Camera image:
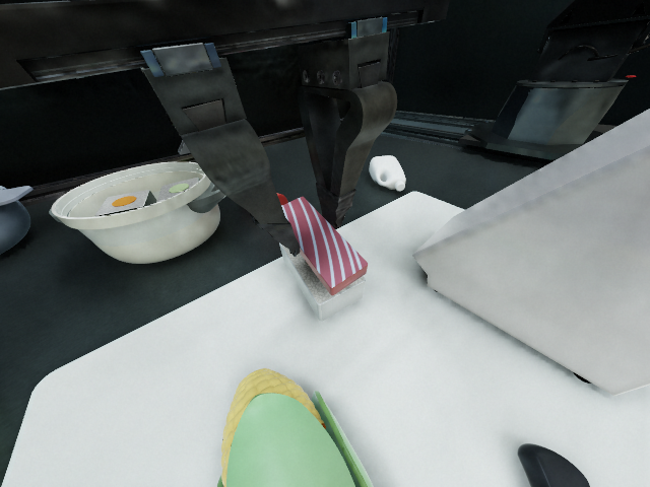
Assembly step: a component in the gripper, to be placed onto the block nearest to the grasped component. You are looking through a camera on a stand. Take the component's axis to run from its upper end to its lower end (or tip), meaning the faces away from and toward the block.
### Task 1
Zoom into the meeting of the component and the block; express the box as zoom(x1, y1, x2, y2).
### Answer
zoom(240, 150, 420, 330)
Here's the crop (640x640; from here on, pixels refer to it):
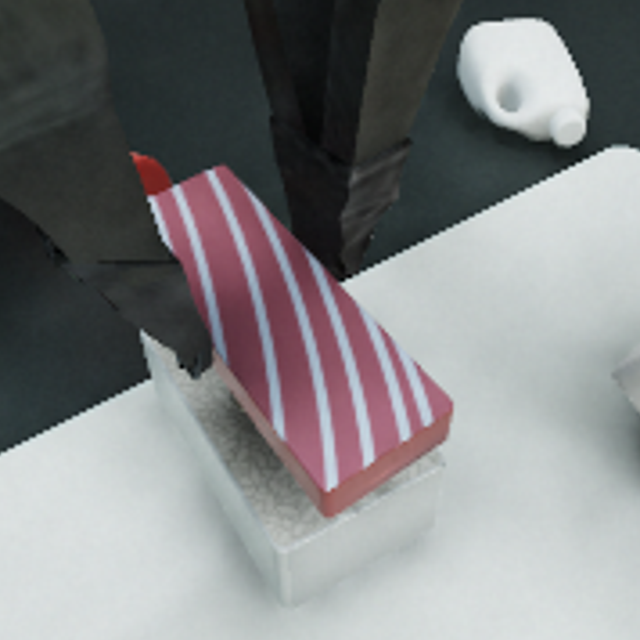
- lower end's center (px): (270, 333)
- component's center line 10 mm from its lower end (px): (264, 300)
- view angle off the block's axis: 45°
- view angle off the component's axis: 38°
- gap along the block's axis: 13.9 mm
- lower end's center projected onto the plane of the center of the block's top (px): (274, 383)

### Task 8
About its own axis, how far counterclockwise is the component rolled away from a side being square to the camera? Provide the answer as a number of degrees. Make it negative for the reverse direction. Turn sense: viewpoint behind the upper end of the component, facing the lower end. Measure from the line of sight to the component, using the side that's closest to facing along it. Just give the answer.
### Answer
24

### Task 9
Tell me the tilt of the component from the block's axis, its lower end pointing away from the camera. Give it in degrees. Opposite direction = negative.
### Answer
11

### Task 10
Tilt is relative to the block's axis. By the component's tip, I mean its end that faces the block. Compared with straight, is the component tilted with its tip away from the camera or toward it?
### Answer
It's tilted with its tip away from the camera.

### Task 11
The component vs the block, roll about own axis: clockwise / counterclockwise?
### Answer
counterclockwise

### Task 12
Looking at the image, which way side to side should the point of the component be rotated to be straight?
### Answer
Left

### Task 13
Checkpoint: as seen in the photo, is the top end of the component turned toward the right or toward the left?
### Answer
left
